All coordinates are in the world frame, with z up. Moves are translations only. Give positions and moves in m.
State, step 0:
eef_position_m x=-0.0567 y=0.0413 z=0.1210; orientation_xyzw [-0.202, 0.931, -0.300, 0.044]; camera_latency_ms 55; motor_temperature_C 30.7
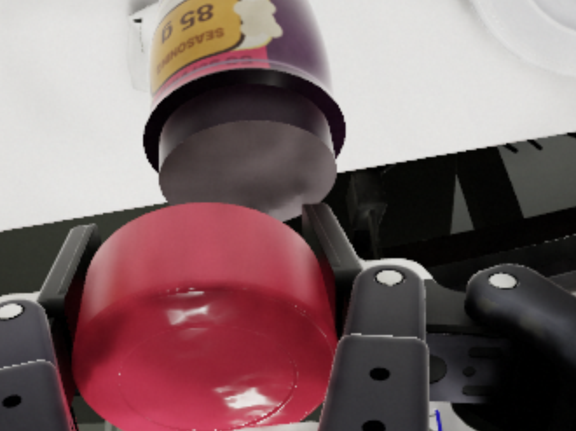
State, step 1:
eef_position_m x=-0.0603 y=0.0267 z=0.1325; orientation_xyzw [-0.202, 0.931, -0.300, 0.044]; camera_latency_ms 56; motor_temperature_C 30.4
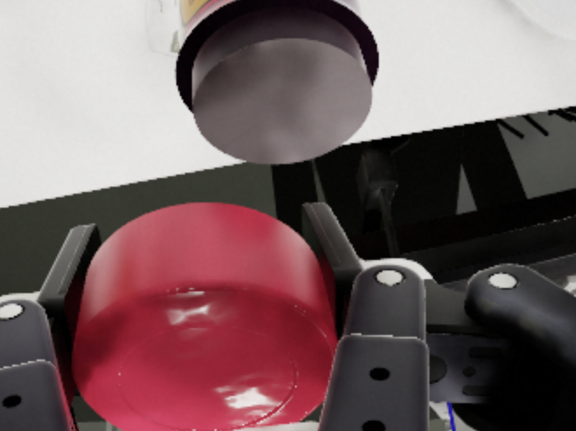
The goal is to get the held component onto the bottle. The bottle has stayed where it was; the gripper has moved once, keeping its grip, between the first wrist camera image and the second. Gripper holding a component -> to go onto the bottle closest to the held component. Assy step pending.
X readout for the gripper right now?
-0.0603 m
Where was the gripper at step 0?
x=-0.0567 y=0.0413 z=0.1210
